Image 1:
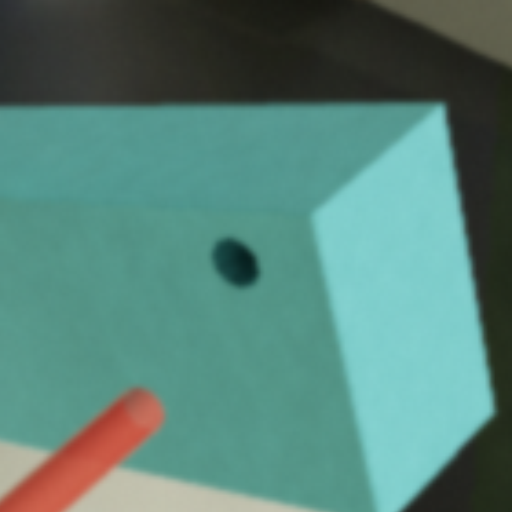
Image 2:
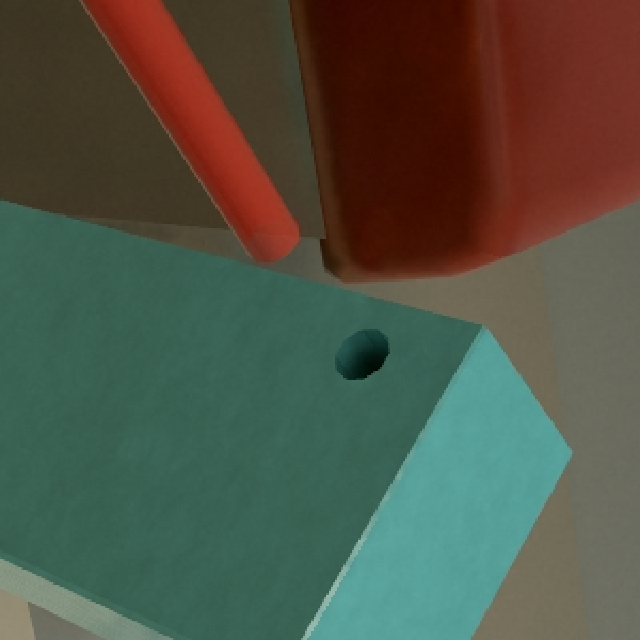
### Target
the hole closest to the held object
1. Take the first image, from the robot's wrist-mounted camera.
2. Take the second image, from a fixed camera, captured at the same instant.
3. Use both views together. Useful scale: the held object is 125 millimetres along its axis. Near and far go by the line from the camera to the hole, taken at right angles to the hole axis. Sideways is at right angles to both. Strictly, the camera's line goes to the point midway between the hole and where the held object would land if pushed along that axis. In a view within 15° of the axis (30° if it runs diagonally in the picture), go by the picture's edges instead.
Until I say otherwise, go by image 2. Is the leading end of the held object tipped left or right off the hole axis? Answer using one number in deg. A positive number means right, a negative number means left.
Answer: -5

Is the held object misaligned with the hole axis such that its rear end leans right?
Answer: yes

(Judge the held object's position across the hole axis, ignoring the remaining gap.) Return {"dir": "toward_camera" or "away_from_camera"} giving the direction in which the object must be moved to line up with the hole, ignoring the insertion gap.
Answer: {"dir": "away_from_camera"}

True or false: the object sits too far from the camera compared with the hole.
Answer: False

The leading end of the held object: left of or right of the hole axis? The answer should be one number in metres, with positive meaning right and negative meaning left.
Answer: 0.0003
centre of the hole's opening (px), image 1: (235, 263)
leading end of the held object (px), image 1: (143, 408)
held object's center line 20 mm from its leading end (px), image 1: (35, 503)
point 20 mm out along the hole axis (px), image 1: (133, 348)
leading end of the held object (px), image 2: (273, 240)
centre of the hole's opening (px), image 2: (362, 354)
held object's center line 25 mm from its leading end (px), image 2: (154, 52)
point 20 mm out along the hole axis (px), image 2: (275, 248)
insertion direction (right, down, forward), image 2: [0.42, 0.46, 0.78]
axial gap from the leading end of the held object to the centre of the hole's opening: 0.0270 m
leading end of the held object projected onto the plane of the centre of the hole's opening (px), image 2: (392, 387)
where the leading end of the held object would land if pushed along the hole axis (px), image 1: (282, 287)
